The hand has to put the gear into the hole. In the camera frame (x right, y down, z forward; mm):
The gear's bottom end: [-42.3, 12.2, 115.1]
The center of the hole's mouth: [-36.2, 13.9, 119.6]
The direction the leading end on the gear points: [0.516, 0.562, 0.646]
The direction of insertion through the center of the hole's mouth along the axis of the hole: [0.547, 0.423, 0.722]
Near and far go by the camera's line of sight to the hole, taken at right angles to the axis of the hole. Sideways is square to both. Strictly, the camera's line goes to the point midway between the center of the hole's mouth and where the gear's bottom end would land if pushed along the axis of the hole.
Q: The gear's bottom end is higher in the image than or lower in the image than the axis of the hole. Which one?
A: lower
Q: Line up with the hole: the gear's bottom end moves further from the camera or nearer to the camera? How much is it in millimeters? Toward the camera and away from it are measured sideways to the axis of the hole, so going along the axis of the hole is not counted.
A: nearer, 1.9 mm
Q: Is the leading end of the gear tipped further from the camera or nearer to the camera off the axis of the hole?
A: nearer
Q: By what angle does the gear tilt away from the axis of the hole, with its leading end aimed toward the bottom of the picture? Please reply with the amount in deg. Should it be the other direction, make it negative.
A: +8.9
